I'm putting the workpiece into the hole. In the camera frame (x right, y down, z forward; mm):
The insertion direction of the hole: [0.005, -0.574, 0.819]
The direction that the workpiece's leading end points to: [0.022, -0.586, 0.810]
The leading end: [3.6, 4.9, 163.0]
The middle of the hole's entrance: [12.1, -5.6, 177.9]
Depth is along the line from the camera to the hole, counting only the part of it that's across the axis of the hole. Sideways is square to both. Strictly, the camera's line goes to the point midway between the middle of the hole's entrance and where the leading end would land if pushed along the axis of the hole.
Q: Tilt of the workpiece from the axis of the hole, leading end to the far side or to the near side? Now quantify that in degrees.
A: near side, 0.8°
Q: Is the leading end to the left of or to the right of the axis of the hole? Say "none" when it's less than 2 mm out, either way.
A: left
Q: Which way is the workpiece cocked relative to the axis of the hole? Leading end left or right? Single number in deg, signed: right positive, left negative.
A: 1.0
